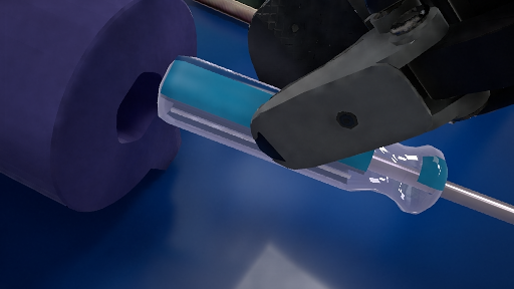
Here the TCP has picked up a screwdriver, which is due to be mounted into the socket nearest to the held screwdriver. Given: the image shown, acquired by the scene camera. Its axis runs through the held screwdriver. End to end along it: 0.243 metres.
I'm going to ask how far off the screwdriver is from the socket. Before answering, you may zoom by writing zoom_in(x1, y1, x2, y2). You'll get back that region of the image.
zoom_in(70, 0, 320, 250)
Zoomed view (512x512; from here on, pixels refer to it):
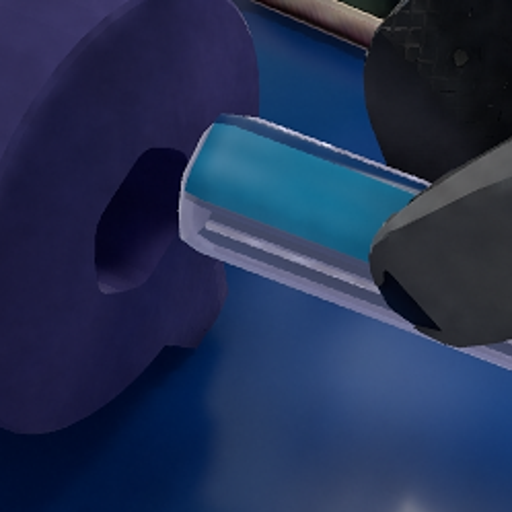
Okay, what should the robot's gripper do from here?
Tilt the screwdriver's tail end 3° down in the image and 8° closer to the camera, pivoting on its leading end. Move the screwdriver 10.0 mm down in the image and 1.9 mm closer to the camera. Then slide it straight in.
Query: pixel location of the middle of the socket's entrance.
[144, 221]
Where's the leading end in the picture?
[197, 172]
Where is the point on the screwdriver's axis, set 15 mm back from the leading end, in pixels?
[289, 207]
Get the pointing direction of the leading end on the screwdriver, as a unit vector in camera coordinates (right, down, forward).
[-0.94, -0.35, 0.01]
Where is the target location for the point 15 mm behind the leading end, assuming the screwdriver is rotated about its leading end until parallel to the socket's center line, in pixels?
[284, 210]
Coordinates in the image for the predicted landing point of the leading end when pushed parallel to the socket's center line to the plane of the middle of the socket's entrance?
[176, 163]
